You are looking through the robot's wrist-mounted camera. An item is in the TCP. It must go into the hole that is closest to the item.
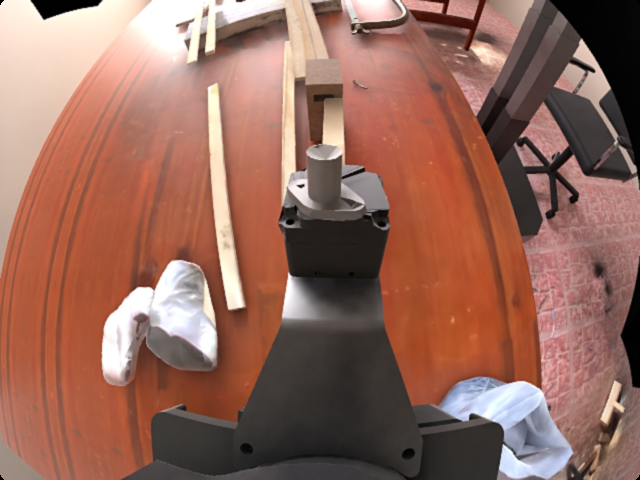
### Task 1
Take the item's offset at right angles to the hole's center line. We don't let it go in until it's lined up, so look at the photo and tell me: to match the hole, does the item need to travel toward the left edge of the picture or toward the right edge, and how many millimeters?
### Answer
Toward the left edge, 8.8 mm
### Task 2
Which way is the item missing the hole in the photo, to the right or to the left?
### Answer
It's missing it to the right.
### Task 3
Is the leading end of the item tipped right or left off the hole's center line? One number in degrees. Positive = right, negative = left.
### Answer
4
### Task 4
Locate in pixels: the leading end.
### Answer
(333, 100)
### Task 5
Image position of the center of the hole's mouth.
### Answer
(323, 97)
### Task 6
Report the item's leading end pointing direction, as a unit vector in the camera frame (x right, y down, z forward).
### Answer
[0.03, -0.94, 0.34]
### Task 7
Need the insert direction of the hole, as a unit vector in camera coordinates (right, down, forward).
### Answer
[-0.03, -0.94, 0.35]
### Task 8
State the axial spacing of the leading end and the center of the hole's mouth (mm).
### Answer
0.3
